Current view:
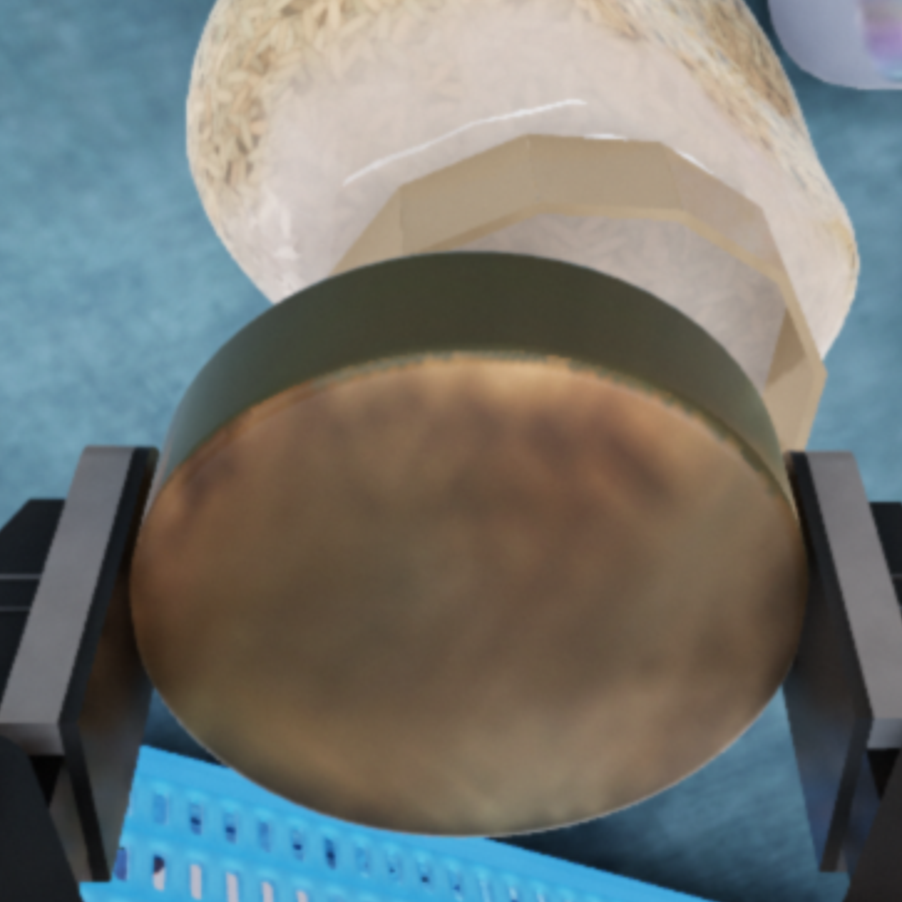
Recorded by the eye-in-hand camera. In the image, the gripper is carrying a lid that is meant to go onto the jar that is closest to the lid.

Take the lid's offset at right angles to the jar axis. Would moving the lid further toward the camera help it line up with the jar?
No
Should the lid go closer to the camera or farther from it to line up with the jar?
Farther
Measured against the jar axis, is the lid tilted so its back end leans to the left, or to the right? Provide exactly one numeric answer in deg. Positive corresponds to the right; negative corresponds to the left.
-4
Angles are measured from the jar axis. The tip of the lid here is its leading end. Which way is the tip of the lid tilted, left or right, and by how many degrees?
Right, 4 degrees
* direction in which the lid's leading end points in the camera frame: [-0.06, -0.56, 0.83]
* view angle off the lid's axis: 41°
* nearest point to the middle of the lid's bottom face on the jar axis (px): (588, 502)
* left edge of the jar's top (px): (317, 453)
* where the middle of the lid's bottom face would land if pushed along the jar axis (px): (466, 421)
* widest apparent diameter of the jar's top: 512 px
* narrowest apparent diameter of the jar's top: 388 px
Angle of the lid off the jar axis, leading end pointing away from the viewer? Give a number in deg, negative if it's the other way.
3
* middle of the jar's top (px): (572, 417)
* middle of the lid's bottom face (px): (474, 507)
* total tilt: 4°
